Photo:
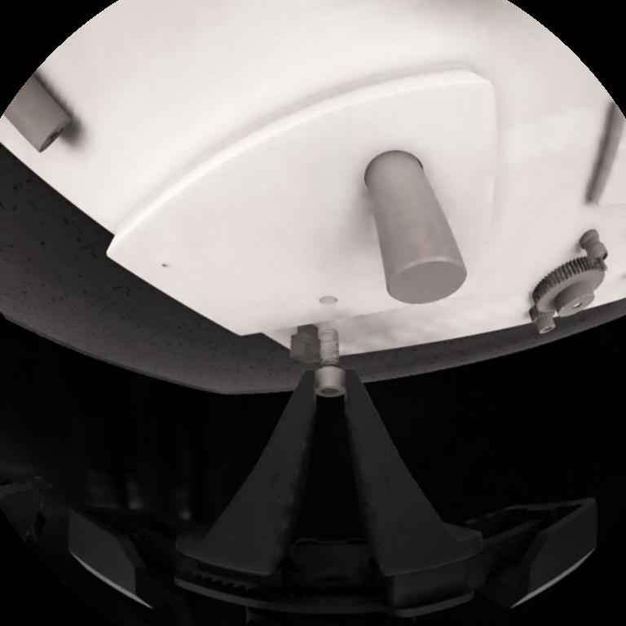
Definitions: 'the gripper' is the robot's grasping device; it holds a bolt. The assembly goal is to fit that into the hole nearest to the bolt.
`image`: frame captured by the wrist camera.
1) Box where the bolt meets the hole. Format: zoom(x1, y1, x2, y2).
zoom(270, 240, 450, 420)
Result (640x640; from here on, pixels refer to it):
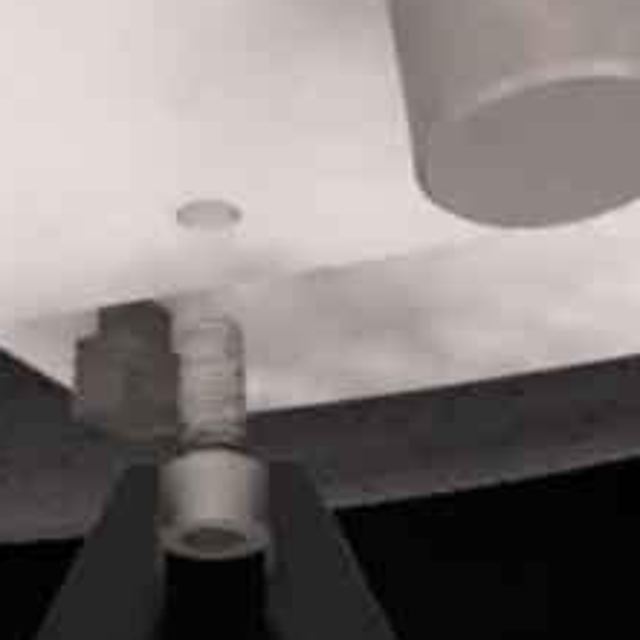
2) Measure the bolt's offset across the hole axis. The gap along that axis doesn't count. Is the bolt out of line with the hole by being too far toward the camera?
Yes
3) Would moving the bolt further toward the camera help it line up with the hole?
No
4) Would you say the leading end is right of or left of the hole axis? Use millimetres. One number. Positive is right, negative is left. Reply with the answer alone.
+0.2
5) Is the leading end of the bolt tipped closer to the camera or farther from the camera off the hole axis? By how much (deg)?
farther, 13 degrees
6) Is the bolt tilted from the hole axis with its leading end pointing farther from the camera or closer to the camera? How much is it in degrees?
farther, 13 degrees
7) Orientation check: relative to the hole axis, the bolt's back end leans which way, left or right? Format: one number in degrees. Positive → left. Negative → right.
0
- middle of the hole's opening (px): (208, 217)
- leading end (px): (211, 332)
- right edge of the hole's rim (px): (241, 216)
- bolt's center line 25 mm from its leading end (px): (214, 513)
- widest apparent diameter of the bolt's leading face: 64 px
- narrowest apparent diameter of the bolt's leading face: 37 px
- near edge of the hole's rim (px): (208, 200)
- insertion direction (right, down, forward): [0.02, -0.90, 0.44]
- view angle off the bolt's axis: 55 degrees
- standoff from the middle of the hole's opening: 18.0 mm
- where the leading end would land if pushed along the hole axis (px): (209, 209)
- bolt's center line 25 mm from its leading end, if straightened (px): (212, 527)
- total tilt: 13 degrees
